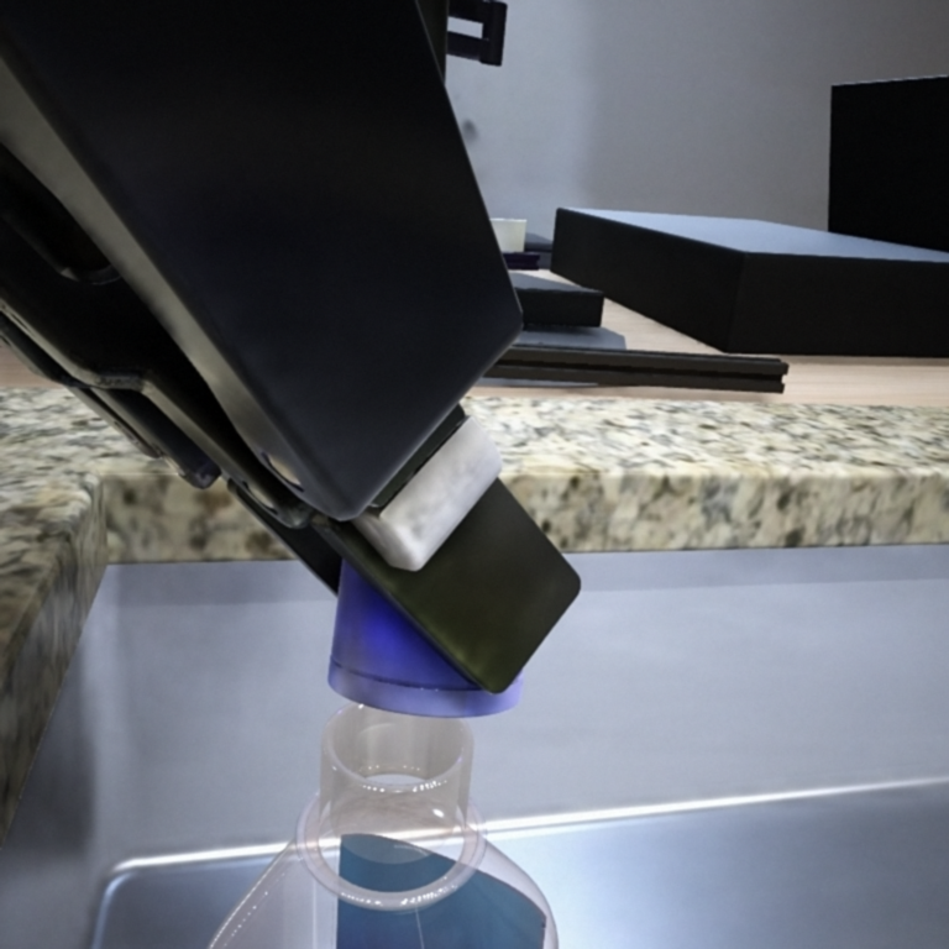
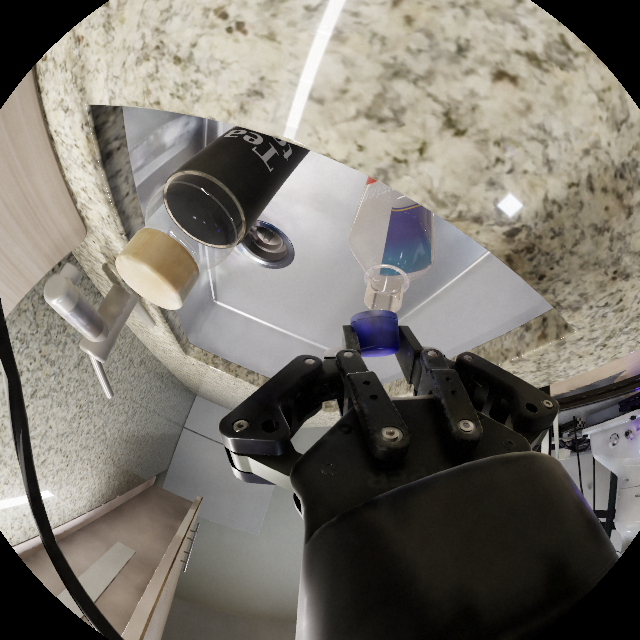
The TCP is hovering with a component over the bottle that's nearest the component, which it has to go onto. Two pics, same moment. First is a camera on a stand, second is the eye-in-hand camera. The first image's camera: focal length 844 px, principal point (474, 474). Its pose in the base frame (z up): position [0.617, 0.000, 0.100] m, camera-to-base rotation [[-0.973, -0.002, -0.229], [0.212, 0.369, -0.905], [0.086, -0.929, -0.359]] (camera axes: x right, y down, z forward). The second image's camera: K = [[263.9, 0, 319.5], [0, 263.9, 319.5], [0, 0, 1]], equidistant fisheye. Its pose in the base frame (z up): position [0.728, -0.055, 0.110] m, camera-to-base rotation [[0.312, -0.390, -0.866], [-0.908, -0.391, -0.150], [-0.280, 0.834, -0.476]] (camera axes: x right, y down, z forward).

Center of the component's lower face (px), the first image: (424, 688)
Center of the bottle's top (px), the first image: (398, 738)
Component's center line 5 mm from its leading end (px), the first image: (427, 657)
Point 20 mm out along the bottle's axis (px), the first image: (404, 634)
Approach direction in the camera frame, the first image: [-0.09, 0.93, 0.36]
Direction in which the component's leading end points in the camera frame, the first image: [-0.11, 0.99, 0.01]
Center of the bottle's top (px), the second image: (382, 302)
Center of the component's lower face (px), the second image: (373, 317)
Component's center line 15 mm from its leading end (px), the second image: (375, 340)
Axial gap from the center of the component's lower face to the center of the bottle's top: 11.5 mm
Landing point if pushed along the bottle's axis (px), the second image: (376, 303)
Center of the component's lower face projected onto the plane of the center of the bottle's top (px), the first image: (419, 747)
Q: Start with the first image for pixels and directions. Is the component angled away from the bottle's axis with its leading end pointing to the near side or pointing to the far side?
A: Near side
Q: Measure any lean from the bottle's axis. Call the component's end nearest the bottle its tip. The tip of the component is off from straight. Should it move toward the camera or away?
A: away
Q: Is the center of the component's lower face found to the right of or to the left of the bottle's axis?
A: Right
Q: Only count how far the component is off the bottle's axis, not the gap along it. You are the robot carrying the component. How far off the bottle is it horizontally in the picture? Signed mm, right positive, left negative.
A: +3.7 mm
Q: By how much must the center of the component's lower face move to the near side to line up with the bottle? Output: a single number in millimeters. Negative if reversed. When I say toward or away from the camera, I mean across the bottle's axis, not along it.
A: -2.0
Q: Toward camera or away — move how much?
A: 2.0 mm away from the camera.
